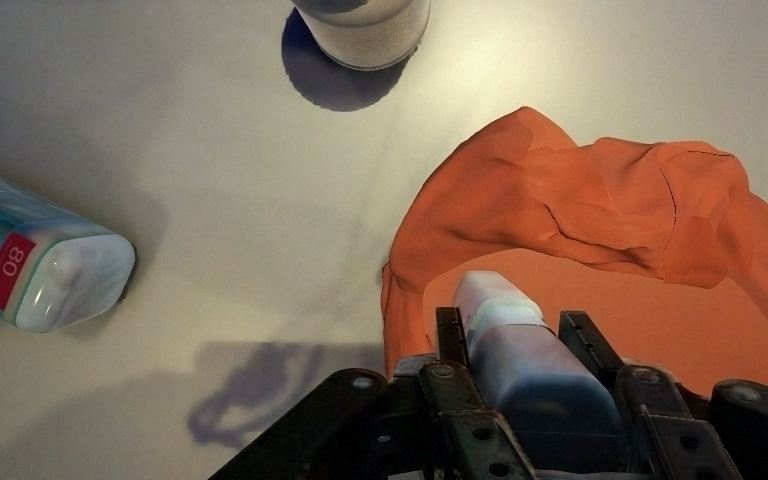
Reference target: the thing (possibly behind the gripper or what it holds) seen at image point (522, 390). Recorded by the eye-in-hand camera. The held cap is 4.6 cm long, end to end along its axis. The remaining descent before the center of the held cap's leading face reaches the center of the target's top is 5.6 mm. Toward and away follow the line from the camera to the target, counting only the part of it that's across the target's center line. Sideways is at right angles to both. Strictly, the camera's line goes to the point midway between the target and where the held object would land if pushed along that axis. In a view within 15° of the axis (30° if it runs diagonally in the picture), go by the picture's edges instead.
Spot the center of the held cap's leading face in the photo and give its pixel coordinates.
[514, 402]
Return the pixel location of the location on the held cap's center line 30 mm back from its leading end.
[538, 451]
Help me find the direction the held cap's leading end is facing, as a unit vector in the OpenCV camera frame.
[0.05, -0.08, 1.00]
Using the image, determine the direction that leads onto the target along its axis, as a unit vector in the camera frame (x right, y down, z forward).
[0.06, -0.08, 1.00]
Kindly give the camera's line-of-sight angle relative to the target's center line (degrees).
22.3 deg
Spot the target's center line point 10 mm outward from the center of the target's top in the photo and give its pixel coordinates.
[529, 403]
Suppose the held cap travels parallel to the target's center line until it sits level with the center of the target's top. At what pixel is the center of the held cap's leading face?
[510, 395]
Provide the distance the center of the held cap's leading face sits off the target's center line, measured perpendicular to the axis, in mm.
3.6 mm
